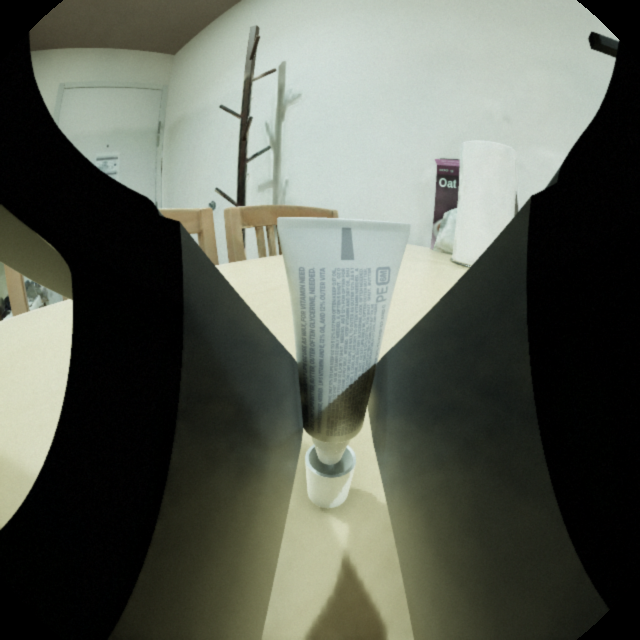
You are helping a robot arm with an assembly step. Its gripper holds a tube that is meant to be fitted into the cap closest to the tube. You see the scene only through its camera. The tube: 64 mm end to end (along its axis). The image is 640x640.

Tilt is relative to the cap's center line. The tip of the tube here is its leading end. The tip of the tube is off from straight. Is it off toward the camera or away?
away
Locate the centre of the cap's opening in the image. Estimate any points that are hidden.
(330, 457)
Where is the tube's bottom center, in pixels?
(329, 456)
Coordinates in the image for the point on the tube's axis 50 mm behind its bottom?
(342, 291)
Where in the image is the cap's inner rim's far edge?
(332, 442)
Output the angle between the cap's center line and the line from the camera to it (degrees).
40.6 deg
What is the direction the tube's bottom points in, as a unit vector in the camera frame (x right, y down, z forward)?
[-0.03, 0.90, 0.44]
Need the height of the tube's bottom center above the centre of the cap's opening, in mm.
0.9 mm
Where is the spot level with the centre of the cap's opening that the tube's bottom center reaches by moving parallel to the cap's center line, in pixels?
(329, 458)
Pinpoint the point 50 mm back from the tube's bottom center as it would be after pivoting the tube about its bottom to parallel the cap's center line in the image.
(343, 286)
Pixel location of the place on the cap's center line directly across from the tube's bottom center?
(331, 456)
